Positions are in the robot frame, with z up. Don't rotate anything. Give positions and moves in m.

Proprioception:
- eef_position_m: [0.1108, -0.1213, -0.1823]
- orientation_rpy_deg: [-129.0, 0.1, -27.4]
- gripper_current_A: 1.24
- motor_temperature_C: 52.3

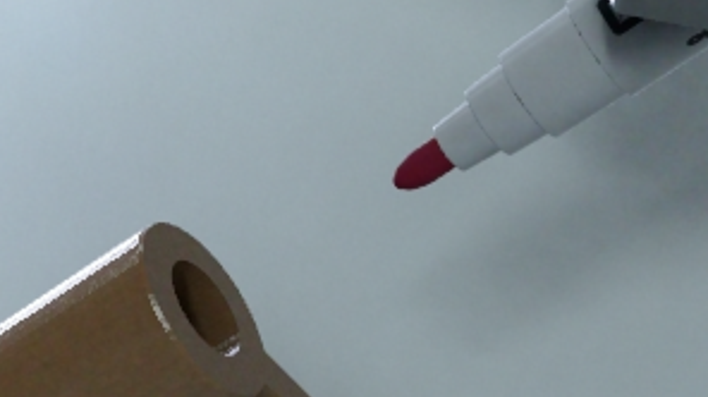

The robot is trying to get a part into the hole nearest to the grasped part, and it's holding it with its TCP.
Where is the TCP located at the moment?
[0.1108, -0.1213, -0.1823]

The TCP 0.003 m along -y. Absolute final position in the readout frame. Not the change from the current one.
[0.1108, -0.1243, -0.1823]
